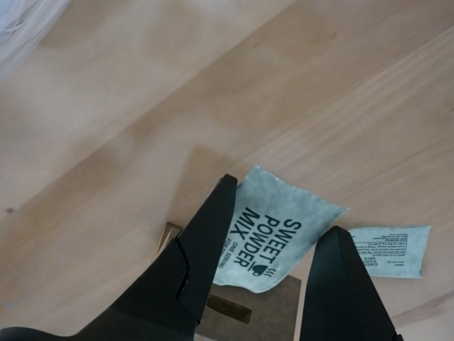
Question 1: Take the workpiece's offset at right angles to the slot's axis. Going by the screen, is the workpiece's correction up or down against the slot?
The correction is down on the screen.
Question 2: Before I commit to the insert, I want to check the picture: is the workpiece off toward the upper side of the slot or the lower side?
It's off toward the upper side in the picture.
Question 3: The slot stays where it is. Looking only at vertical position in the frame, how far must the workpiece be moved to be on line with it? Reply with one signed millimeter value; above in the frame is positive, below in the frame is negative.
-3.0 mm
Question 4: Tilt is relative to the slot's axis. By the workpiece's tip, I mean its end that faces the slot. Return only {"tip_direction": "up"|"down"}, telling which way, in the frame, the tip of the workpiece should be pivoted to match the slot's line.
{"tip_direction": "up"}
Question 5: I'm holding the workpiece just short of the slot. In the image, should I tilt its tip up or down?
Up
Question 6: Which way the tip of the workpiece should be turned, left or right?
It should be turned to the right.
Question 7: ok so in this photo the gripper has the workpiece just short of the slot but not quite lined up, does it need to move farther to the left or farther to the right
farther to the right
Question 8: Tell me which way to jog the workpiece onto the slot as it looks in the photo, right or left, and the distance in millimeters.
Right, 4.0 millimeters
